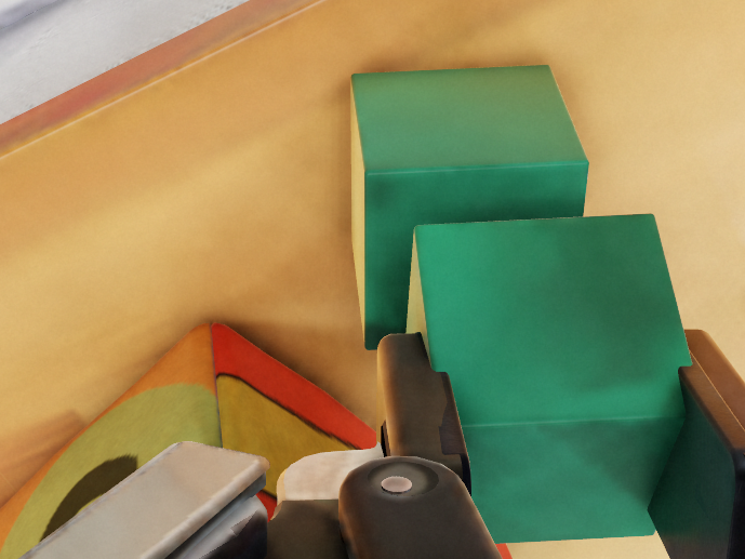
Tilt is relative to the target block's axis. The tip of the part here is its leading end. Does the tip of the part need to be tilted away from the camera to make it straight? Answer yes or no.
yes
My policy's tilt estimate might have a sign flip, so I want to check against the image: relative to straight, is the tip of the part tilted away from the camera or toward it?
The tip is tilted toward the camera.
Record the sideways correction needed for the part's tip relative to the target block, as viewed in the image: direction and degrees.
Left, 4°
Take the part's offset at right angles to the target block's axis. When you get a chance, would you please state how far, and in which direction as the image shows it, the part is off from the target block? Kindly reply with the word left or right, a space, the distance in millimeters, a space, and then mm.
right 5.1 mm
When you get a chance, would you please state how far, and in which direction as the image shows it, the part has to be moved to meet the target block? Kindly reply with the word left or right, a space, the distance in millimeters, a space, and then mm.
left 5.1 mm
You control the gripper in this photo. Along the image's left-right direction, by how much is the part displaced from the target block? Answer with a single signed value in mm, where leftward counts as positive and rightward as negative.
-5.1 mm
